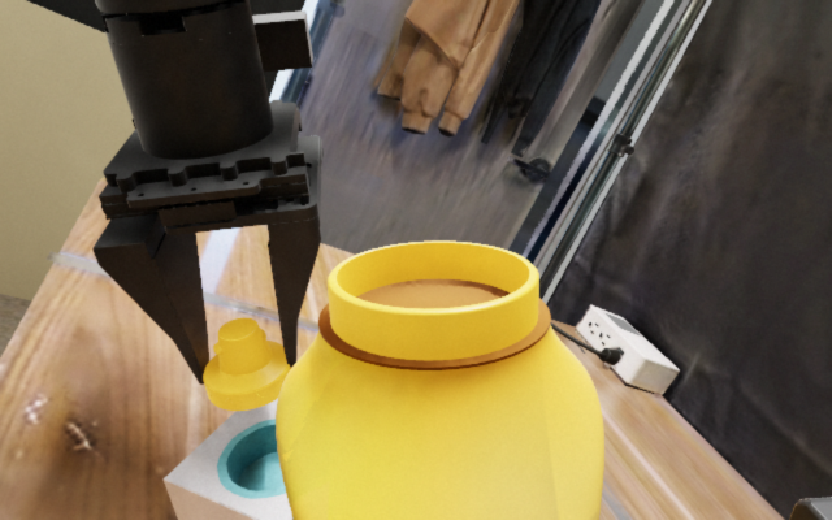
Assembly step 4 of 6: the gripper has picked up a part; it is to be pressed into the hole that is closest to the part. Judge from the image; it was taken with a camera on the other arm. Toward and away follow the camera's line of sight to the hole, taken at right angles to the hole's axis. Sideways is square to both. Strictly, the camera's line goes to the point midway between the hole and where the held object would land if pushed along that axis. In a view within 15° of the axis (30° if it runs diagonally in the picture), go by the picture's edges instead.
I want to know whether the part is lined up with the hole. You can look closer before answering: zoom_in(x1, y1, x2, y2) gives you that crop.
zoom_in(100, 270, 330, 500)
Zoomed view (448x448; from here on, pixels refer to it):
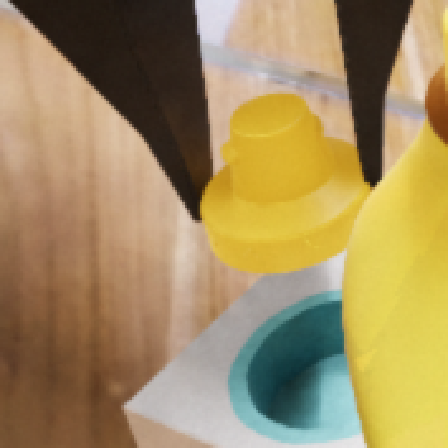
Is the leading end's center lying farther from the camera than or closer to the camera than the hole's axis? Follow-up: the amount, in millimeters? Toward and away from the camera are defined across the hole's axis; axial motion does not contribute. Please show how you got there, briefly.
Leading end at [294, 216], hole at [334, 359]
Gap along the axis ≈ 32.3 mm
Pushed straight in, it lands at [319, 315]
Its miss has a component of 46.6 px farther from the camera
Scale that way ≈ 2.75 px/mm
Offset = 46.6 / 2.75 = 16.9 mm
Final answer: 16.9 mm farther
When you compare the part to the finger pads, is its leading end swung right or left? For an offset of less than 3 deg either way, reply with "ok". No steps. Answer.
ok
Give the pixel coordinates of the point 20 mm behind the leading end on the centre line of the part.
[277, 150]
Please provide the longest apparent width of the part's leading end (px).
174
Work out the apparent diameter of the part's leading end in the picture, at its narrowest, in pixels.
99
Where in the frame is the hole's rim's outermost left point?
[246, 388]
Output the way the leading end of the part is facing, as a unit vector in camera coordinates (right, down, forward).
[0.07, 0.88, 0.47]
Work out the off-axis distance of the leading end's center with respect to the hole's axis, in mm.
17.0
